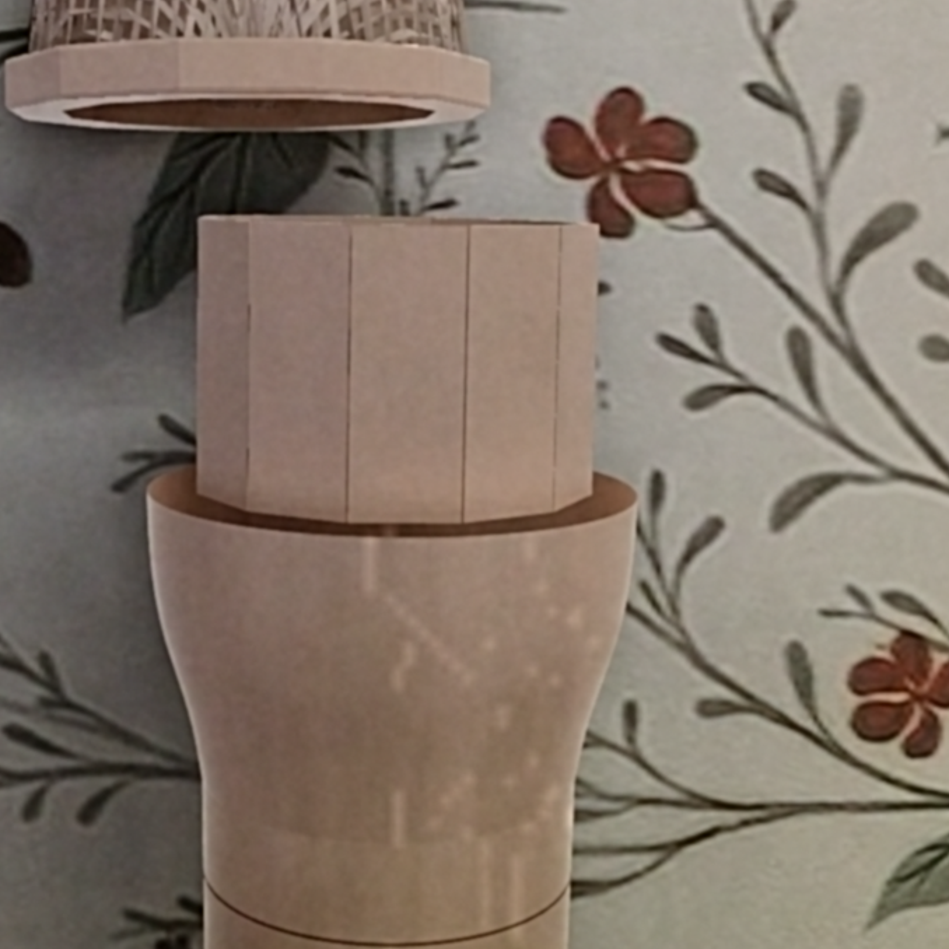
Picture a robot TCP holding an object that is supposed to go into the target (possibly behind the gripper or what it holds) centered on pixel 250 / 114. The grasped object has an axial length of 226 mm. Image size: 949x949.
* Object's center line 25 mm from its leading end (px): (392, 487)
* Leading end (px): (396, 219)
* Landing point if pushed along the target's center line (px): (396, 91)
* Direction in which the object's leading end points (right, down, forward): [0.02, -1.00, -0.09]
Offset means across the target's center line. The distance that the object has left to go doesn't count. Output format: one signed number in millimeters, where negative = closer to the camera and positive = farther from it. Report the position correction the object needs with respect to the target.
25
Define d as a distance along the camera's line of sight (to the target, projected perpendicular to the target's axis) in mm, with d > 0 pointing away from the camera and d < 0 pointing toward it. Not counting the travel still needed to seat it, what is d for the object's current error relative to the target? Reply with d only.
-25
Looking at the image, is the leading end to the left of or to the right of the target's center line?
Right
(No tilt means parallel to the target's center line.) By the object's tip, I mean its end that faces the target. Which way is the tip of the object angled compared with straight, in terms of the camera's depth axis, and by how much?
Toward the camera, 2°
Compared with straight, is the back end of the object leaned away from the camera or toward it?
Away from the camera
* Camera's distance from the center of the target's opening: 18.0 cm
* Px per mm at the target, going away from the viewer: 0.9
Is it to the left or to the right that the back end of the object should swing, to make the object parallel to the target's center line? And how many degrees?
Right, 1 degree
